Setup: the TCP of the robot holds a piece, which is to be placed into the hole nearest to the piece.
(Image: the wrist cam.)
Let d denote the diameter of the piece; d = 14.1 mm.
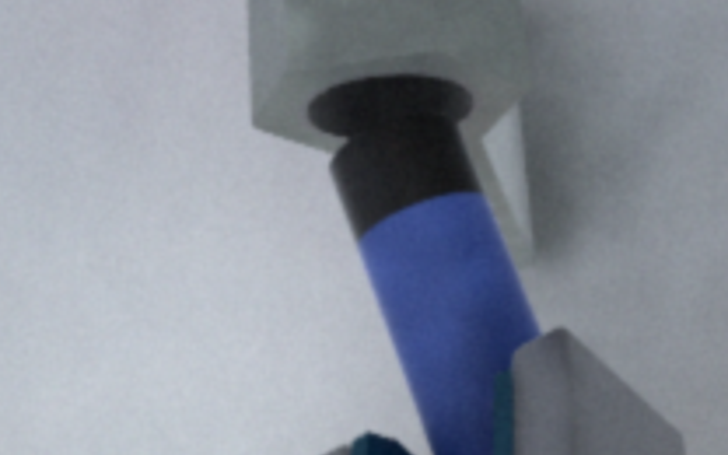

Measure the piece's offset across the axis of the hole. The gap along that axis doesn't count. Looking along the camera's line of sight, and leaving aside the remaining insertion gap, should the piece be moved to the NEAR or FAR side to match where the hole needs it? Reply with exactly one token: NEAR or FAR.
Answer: FAR
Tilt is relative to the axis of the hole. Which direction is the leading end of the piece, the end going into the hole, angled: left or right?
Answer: left
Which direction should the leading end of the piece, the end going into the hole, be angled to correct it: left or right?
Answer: right
